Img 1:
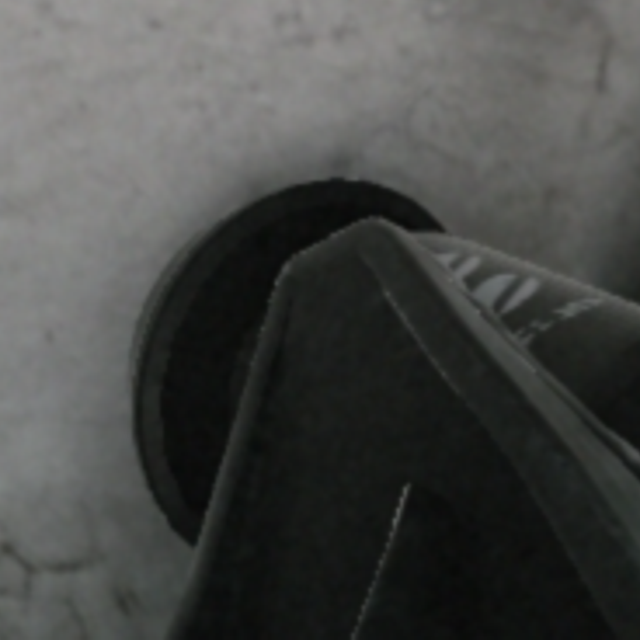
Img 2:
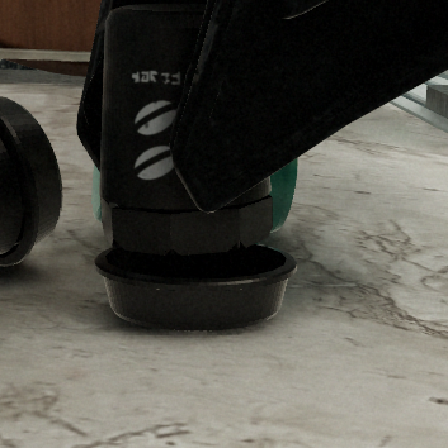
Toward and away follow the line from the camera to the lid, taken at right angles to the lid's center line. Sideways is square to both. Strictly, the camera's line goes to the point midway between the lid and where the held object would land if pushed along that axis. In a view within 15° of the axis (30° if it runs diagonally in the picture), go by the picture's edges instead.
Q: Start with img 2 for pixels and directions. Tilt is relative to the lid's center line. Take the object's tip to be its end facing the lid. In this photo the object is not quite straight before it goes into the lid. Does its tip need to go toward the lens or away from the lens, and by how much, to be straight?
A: Toward the lens, 1.8°
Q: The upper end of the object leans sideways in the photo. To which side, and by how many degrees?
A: Left, 2.5°
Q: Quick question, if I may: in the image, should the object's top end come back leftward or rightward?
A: It should come back 2.5° rightward.
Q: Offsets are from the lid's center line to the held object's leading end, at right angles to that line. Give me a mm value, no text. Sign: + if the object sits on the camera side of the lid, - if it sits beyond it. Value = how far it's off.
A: -2.2
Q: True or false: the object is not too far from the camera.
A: False
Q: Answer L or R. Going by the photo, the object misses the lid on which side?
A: L
